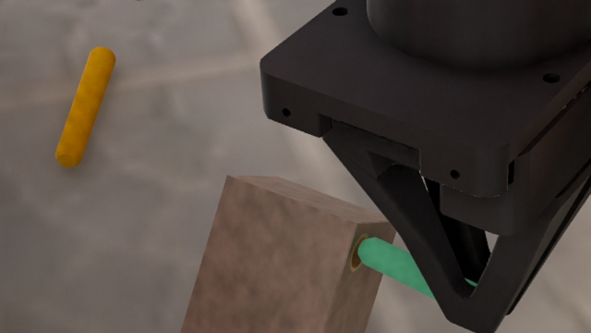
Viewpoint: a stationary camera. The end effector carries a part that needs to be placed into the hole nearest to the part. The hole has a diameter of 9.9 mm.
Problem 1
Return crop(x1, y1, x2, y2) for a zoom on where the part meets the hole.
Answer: crop(320, 180, 450, 310)
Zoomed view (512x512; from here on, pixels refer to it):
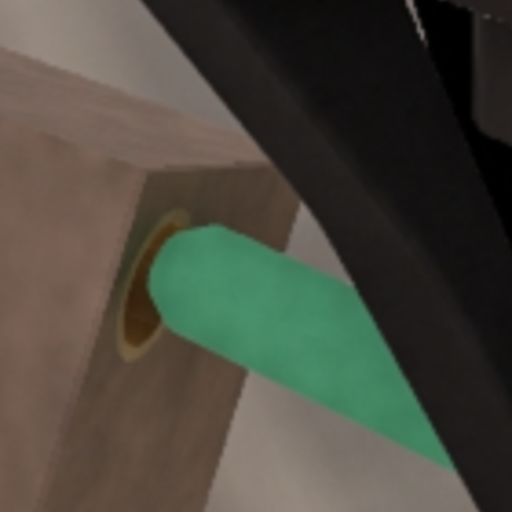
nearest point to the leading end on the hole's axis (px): [167, 290]
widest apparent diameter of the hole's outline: 134 px
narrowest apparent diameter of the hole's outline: 45 px
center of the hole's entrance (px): [154, 285]
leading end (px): [167, 264]
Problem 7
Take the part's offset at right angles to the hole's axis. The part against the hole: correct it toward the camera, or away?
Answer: away
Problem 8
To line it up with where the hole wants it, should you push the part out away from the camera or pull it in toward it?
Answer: Push out
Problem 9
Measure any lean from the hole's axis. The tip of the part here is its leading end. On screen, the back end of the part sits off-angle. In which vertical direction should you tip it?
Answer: Up
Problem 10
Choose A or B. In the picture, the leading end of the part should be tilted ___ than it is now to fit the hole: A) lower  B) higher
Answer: A
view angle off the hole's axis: 70°
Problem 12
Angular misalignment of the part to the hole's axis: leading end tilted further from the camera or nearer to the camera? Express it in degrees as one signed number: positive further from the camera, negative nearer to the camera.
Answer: 4
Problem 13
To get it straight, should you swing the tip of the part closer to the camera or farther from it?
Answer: closer
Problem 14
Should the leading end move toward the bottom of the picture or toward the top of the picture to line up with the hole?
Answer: down
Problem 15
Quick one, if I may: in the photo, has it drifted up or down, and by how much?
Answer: Up, 2 mm
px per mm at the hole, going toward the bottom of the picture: 13.4
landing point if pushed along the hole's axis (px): [154, 259]
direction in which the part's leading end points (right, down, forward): [-0.81, -0.37, 0.46]
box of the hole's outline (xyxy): [123, 222, 185, 347]
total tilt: 6°
